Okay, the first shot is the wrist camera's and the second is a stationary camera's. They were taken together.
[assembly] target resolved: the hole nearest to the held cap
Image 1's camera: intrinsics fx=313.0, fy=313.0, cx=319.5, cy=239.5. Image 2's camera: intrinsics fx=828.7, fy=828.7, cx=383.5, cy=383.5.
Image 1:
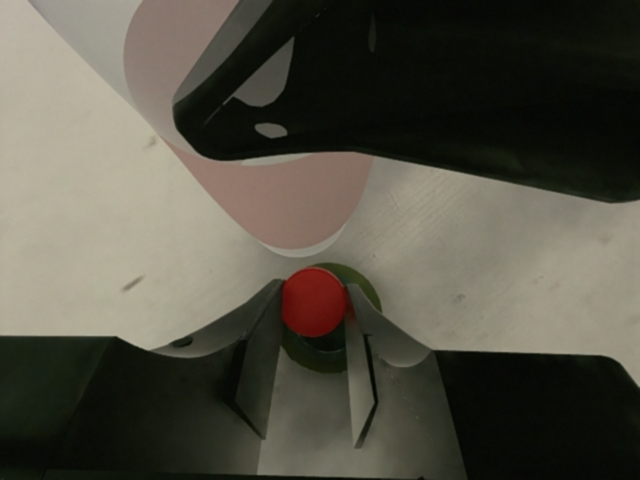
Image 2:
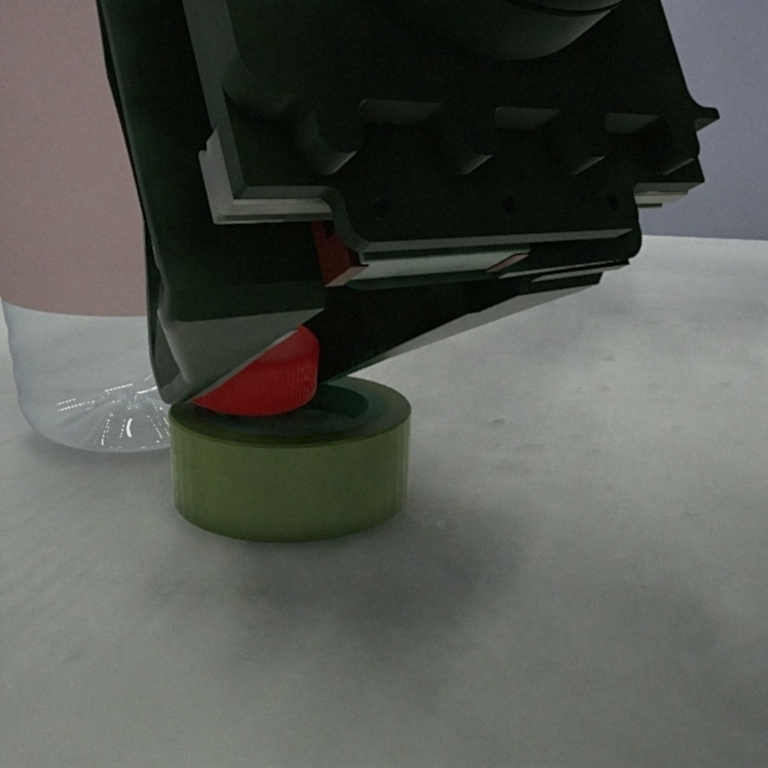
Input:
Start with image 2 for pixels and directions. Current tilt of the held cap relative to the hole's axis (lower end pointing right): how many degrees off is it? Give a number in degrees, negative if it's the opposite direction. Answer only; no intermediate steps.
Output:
-5

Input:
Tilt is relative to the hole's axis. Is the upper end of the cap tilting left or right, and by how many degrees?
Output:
Right, 5 degrees

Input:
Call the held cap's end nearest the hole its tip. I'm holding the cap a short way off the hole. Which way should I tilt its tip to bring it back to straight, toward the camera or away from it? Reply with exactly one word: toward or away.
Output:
toward

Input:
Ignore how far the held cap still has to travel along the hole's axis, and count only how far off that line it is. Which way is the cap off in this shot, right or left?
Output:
It's off to the left.

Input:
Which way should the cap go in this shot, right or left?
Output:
It should go right.

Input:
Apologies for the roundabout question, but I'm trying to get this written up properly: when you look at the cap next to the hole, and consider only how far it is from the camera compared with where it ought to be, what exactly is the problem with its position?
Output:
It's too far from the camera

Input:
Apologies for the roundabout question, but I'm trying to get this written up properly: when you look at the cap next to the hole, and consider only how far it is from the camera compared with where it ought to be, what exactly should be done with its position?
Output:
Move it closer to the camera
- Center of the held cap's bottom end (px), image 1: [313, 299]
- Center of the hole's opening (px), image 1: [328, 315]
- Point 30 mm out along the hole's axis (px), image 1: [327, 314]
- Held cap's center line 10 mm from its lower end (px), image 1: [312, 302]
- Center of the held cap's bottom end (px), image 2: [246, 382]
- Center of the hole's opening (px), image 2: [291, 403]
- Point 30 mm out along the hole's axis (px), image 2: [289, 270]
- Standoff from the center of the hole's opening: 4 mm
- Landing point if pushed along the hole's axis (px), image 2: [246, 399]
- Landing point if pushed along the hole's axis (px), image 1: [313, 299]

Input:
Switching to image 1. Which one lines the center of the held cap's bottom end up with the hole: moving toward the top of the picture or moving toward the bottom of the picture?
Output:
Down

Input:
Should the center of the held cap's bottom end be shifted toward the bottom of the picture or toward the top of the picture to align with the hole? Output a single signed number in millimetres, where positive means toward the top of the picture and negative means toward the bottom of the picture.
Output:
-8
